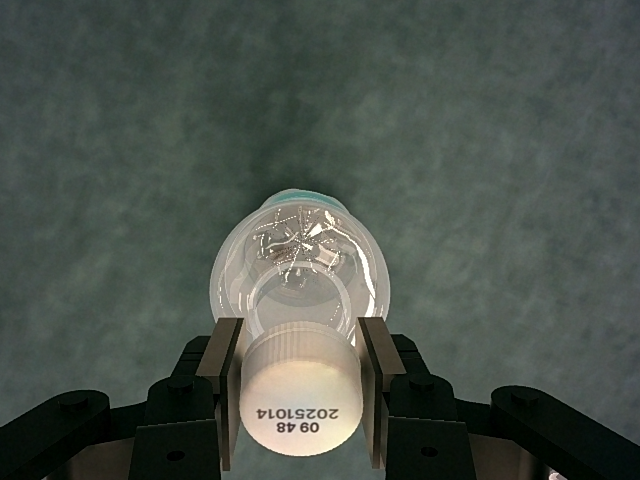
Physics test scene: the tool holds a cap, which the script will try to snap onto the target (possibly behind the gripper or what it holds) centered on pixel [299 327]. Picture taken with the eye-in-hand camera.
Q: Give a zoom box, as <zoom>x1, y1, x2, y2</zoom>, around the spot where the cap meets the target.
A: <zoom>190, 220, 450, 480</zoom>
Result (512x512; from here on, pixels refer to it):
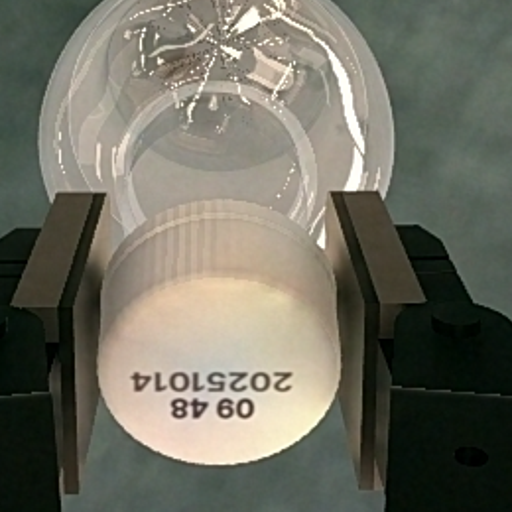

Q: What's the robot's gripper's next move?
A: Tilt the cap's tail end 17° toward the viewer, pivoting on its leading end. Move the cap 0.9 mm to the left and 9.8 mm toward the viewer. Then slide it straight on.
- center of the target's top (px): (214, 212)
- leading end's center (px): (219, 298)
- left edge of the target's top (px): (120, 210)
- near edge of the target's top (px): (217, 120)
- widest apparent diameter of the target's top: 187 px
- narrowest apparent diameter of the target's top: 179 px
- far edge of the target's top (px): (212, 302)
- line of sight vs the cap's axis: 37°
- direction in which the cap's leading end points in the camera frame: [-0.03, -0.42, 0.91]
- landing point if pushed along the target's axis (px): (219, 283)
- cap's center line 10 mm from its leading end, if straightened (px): (218, 328)
